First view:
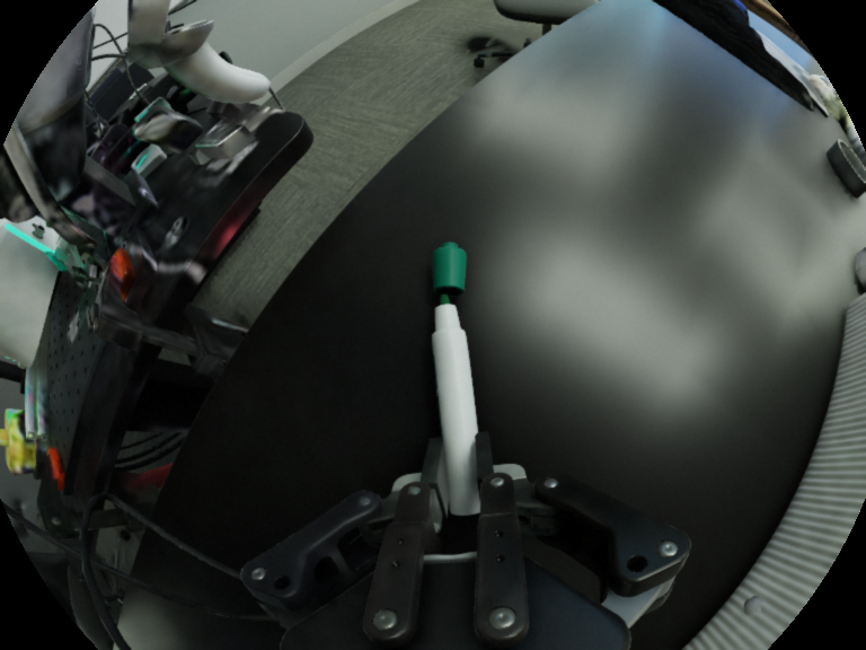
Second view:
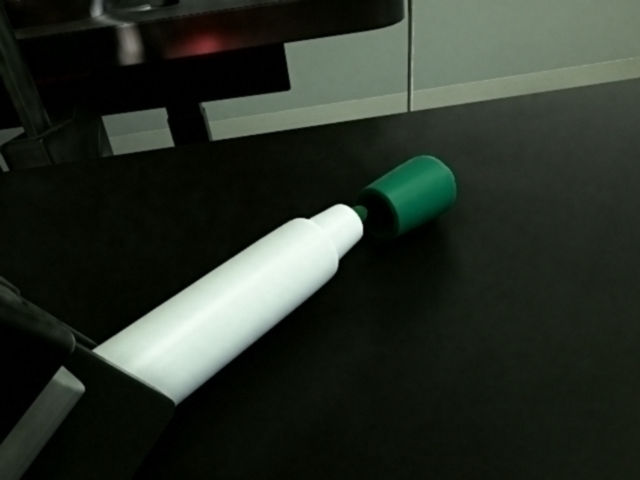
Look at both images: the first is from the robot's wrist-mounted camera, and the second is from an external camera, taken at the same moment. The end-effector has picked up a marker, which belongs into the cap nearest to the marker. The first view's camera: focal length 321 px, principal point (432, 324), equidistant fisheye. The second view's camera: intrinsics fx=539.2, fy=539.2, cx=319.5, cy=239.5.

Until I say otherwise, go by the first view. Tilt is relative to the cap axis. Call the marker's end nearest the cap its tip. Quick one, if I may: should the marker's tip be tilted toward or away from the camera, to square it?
Toward
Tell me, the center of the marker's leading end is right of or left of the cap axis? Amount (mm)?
2.4 mm left
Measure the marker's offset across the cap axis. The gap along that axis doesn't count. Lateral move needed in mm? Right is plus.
2.4 mm
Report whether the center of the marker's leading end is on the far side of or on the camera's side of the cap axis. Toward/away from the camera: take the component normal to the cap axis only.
Camera's side
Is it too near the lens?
Yes
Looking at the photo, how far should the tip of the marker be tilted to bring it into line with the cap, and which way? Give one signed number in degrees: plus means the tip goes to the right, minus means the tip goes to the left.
9.2°
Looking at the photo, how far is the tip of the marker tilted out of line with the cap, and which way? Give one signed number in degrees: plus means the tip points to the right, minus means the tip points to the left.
-9.2°
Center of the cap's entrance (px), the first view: (448, 291)
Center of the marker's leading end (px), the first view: (443, 295)
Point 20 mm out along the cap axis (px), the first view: (446, 328)
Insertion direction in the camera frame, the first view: [0.06, -0.97, 0.25]
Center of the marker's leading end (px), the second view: (363, 210)
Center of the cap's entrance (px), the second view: (376, 215)
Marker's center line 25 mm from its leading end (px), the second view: (301, 256)
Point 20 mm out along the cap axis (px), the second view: (319, 247)
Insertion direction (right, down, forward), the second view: [0.76, -0.43, 0.49]
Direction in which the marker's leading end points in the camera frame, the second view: [0.65, -0.47, 0.60]
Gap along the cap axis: 2.6 mm
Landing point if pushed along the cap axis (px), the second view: (369, 207)
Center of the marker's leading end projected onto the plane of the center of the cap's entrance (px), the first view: (444, 290)
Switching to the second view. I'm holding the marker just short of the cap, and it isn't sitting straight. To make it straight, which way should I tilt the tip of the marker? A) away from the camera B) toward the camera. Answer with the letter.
B
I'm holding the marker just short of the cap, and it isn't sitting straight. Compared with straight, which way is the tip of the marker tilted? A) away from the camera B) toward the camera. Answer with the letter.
A
